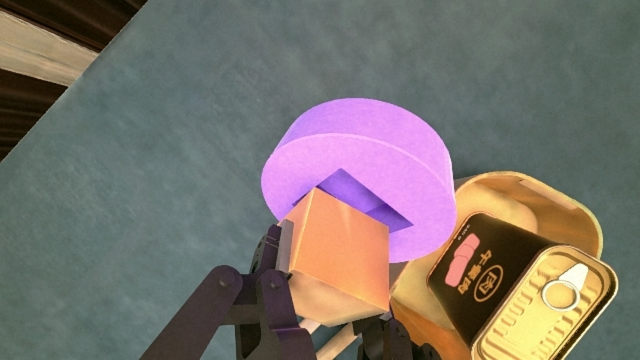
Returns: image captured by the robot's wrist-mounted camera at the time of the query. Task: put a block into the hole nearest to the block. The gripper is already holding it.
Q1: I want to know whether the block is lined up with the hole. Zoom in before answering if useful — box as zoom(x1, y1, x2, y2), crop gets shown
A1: zoom(180, 100, 440, 360)
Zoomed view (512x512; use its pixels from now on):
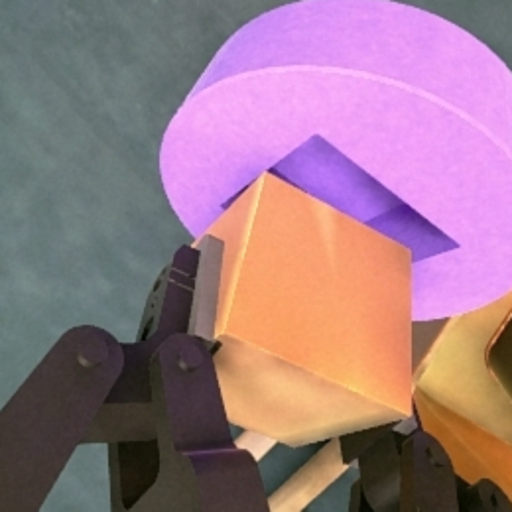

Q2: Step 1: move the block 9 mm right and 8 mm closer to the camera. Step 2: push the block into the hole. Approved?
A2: Not yet. Swing the block's rear end 8° left, pivoting on its leading end. Turn it 4° clockwise, as seen from its rear end. Then make that move, and push it straight in.

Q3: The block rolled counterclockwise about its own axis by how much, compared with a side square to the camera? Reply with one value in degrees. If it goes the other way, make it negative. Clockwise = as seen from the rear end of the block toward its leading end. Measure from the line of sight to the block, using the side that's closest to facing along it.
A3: -29
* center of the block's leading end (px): [294, 247]
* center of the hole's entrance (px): [331, 224]
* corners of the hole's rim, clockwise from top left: [219, 205], [317, 131], [461, 246], [341, 289]
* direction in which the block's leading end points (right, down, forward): [0.15, -0.70, 0.70]
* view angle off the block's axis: 56°
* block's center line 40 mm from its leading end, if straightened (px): [256, 367]
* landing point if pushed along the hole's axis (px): [300, 230]
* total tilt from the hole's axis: 8°
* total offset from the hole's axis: 12 mm
